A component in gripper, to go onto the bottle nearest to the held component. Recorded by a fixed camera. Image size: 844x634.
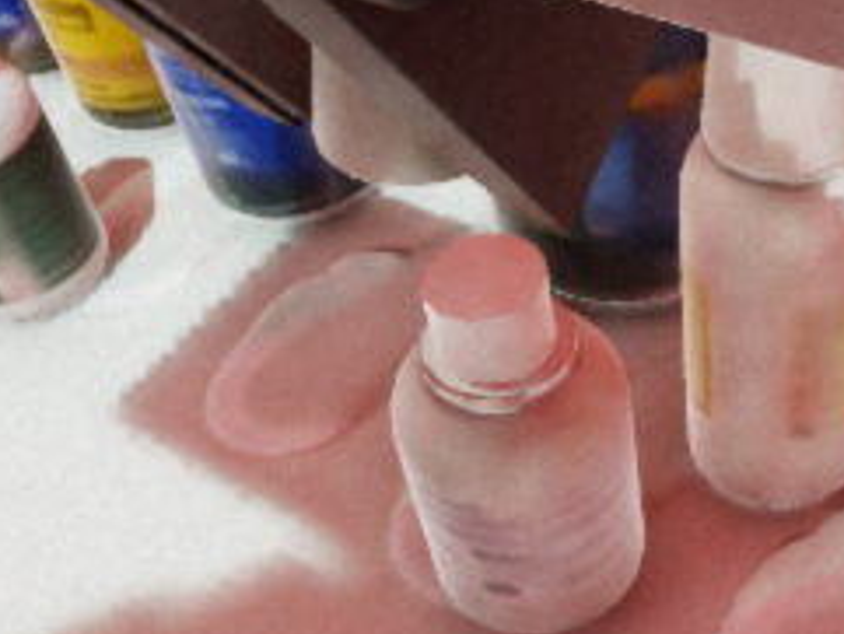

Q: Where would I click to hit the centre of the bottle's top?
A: [482, 275]

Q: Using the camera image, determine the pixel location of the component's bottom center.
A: [419, 129]

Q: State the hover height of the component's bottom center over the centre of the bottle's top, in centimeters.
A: 2.4 cm

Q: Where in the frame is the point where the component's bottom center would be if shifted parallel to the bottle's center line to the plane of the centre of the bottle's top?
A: [461, 308]

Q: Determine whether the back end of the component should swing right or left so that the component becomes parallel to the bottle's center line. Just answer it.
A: left

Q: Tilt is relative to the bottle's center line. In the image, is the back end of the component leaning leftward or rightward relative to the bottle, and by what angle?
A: Rightward, 7°

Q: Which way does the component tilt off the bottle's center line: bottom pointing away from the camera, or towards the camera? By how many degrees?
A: towards, 3°

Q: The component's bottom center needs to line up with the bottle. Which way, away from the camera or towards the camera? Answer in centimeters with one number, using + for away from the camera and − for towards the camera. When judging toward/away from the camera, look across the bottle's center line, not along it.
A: 0.4

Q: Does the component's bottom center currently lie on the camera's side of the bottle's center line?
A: yes
